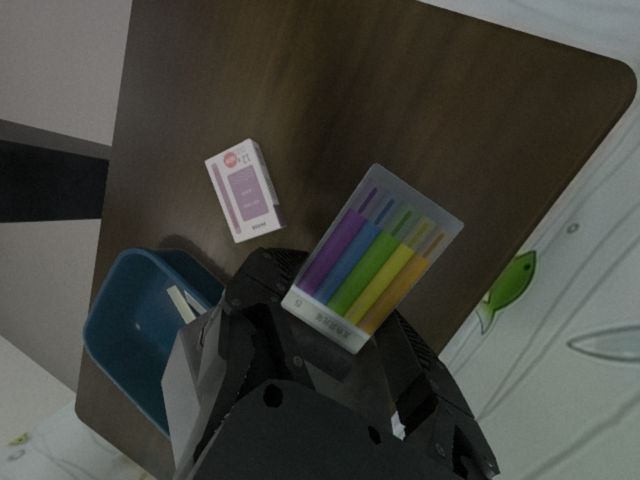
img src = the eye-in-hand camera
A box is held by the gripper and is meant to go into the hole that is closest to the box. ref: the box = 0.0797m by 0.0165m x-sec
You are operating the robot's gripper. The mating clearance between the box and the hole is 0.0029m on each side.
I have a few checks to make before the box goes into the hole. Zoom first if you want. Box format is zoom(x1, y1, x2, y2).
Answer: zoom(140, 90, 480, 430)
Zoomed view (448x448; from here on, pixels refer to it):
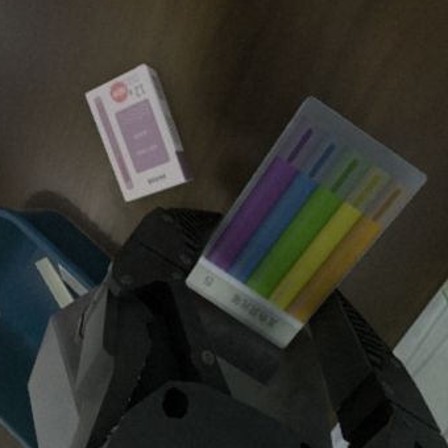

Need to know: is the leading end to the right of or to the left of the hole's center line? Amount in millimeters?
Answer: 2 mm right

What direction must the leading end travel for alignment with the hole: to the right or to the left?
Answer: left

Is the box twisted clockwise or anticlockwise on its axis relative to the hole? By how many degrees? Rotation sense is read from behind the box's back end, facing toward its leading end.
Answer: 7° anticlockwise

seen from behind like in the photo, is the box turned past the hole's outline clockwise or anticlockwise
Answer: anticlockwise

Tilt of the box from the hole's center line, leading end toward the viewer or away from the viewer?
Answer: toward

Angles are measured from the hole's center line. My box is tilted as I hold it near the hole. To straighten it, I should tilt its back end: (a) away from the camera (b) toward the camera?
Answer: b

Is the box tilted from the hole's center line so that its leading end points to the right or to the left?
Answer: left

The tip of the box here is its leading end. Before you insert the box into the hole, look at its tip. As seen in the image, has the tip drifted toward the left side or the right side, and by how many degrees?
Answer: The left side, 7 degrees

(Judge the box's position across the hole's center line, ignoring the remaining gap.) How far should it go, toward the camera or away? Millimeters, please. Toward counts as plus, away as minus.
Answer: +23 mm

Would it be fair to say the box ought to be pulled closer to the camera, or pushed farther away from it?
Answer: pulled

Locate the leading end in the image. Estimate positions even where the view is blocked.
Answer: x=233, y=310

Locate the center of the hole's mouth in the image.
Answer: x=214, y=336

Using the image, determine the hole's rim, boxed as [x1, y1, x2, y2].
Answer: [144, 289, 280, 394]

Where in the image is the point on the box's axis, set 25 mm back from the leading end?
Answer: x=254, y=282

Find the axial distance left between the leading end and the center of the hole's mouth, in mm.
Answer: 6

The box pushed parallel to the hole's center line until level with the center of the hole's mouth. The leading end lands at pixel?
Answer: x=229, y=316

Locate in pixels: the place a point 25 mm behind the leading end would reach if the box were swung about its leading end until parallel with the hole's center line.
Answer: x=250, y=281
